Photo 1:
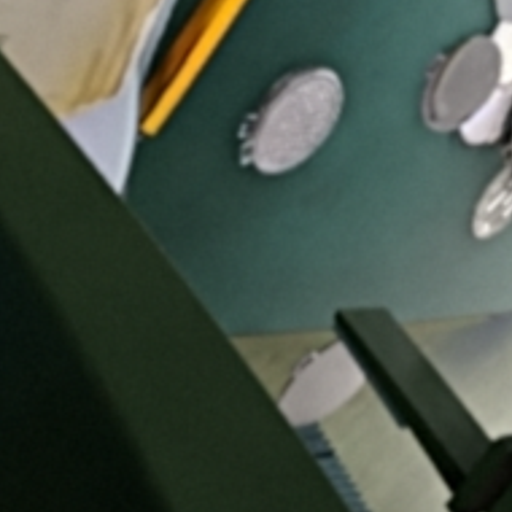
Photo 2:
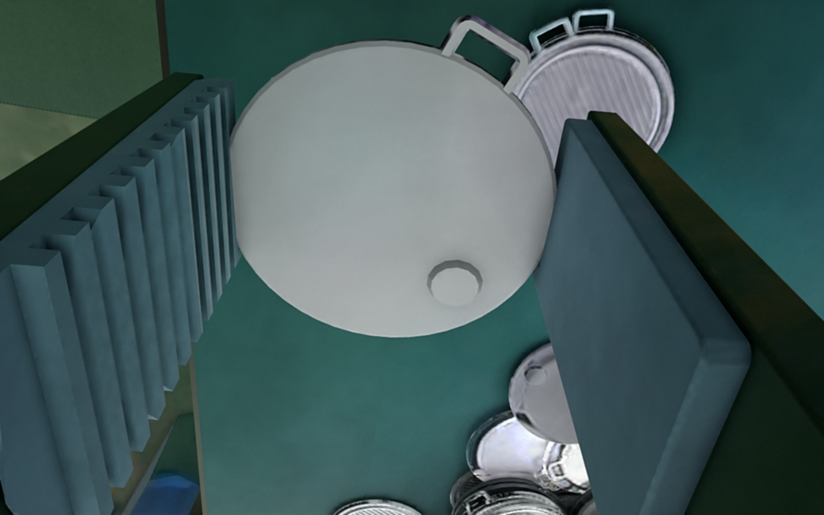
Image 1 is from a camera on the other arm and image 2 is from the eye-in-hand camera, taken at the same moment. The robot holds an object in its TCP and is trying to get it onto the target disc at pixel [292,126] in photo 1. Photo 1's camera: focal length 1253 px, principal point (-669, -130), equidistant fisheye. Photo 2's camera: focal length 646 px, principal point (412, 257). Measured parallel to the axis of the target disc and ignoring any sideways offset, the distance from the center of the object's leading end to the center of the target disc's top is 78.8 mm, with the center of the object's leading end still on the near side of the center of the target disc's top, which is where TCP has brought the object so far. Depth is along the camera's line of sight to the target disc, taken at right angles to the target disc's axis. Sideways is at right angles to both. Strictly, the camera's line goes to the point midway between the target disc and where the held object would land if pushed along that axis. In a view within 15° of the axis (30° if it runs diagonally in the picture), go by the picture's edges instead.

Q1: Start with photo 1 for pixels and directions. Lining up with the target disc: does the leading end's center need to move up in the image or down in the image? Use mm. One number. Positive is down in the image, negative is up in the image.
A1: -44.2
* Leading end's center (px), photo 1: (325, 376)
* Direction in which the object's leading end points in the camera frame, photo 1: [0.02, -0.42, 0.91]
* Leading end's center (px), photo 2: (397, 191)
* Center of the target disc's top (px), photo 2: (583, 110)
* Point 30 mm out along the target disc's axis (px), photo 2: (610, 165)
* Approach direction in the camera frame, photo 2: [0.04, -0.56, 0.83]
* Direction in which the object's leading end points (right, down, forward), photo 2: [0.05, -0.55, 0.83]
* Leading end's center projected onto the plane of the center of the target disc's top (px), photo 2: (416, 27)
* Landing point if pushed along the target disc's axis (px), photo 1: (212, 225)
